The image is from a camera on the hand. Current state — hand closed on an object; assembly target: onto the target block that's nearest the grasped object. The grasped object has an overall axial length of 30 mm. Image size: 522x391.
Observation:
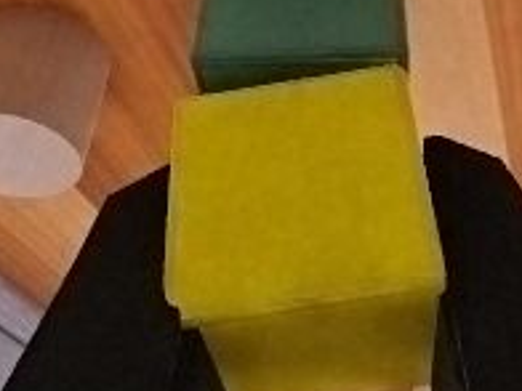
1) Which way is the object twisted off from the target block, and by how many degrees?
Counterclockwise, 5°
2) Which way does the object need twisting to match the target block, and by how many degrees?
Clockwise, 5°
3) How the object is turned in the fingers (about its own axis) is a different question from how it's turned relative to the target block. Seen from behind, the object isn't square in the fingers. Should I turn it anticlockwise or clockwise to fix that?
clockwise
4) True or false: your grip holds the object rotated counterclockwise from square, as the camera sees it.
True
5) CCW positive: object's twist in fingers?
+6°
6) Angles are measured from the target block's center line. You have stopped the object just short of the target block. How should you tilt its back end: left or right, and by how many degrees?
Left, 5°
